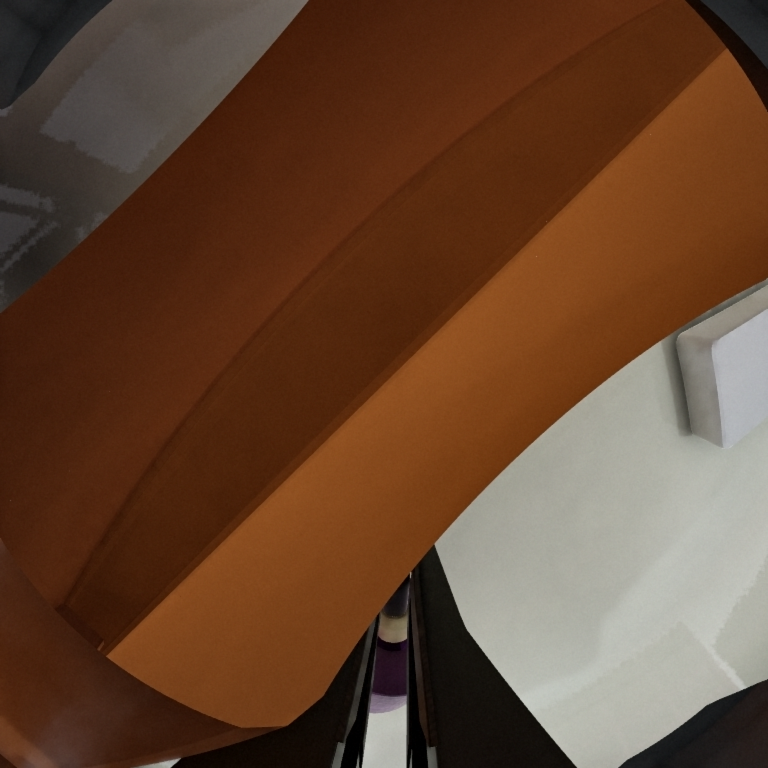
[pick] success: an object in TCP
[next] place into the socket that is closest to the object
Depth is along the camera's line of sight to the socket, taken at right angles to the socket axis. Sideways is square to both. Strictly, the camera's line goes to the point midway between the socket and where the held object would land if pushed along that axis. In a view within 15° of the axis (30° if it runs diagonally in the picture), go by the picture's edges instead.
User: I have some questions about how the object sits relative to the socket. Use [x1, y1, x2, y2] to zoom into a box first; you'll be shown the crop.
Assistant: [340, 580, 440, 680]
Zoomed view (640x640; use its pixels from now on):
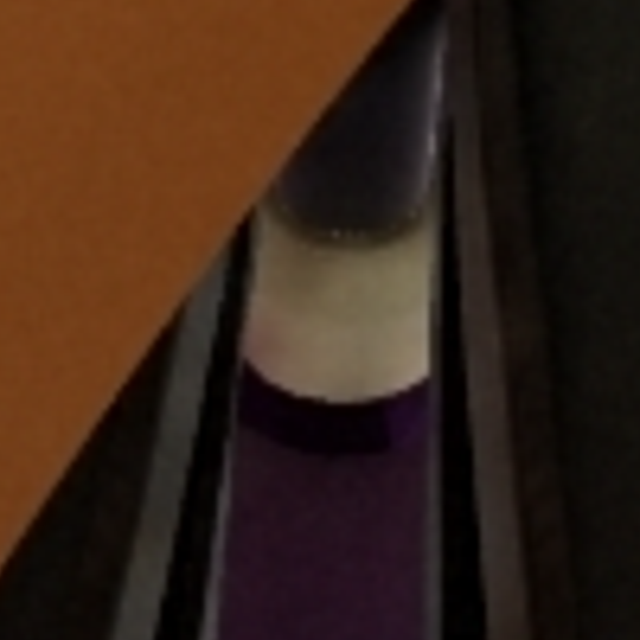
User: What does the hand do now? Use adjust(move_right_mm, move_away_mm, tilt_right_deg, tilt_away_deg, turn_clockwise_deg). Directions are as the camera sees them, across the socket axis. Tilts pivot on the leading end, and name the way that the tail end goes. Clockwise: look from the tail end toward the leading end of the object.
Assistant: adjust(0.1, 0.2, 11, 1, 0)
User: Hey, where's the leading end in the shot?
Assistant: [343, 308]
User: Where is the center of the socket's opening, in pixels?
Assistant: [334, 325]
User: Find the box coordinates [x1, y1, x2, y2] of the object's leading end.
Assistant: [222, 209, 464, 412]
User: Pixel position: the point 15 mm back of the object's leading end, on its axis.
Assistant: [351, 179]
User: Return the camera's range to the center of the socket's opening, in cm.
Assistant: 14.1 cm
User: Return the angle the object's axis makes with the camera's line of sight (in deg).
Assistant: 26
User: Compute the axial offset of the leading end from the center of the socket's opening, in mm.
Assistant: 3.0
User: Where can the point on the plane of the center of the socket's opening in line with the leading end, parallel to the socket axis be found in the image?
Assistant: [331, 327]
